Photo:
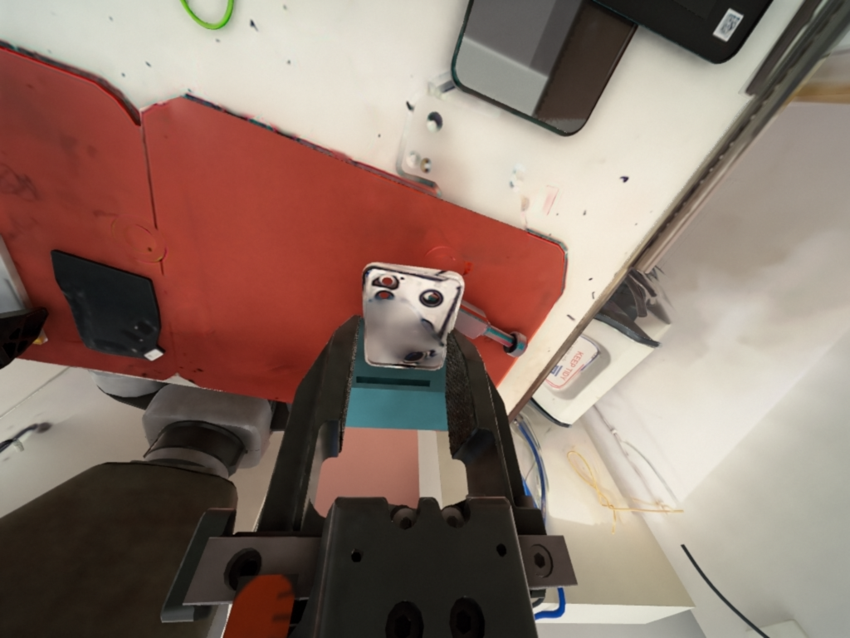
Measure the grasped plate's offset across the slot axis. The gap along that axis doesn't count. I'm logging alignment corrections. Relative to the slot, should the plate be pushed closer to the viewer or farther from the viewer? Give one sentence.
It should be pushed farther from the viewer.

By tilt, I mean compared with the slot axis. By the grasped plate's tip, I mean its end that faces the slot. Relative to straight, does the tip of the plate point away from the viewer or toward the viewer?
away

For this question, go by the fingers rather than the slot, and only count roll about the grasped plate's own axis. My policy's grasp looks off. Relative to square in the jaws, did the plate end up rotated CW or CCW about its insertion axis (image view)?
CW

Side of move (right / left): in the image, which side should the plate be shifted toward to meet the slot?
Left

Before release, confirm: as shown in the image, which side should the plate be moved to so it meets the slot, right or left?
Left

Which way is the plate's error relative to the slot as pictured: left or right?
Right
